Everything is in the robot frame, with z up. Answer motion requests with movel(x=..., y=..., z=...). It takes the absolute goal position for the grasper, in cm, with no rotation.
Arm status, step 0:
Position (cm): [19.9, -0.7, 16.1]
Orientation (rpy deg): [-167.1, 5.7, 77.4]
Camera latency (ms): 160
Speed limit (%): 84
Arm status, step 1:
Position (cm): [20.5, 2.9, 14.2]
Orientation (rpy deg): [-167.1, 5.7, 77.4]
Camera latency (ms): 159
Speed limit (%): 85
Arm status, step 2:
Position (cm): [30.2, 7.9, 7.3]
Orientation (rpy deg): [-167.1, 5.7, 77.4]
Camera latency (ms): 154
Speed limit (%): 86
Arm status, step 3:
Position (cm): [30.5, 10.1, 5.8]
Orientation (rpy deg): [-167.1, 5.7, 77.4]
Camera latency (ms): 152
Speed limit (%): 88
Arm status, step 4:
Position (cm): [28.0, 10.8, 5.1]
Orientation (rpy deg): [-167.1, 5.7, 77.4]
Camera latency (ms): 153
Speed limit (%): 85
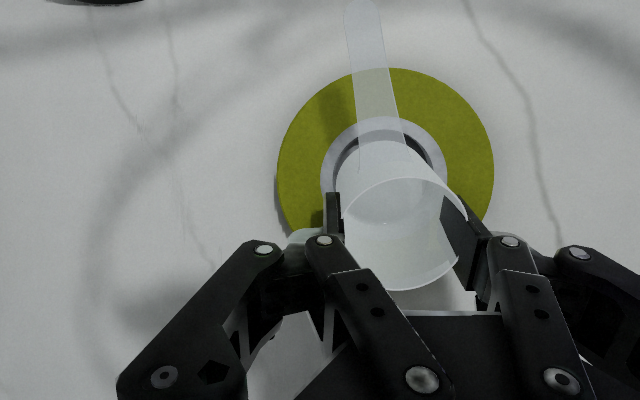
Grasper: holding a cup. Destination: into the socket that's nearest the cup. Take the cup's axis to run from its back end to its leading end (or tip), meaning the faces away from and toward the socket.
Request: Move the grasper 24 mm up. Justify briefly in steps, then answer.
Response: Now at [28.0, 10.8, 5.1]
Move by [0.0, 0.0, 2.4]
x: 28.0 + 0.0 = 28.0
y: 10.8 + 0.0 = 10.8
z: 5.1 + 2.4 = 7.5
So: movel(x=28.0, y=10.8, z=7.5)
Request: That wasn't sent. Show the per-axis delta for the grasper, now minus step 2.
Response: [-2.2, 2.9, -2.2]
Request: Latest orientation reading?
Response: [-167.1, 5.7, 77.4]
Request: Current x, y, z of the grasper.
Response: [28.0, 10.8, 5.1]
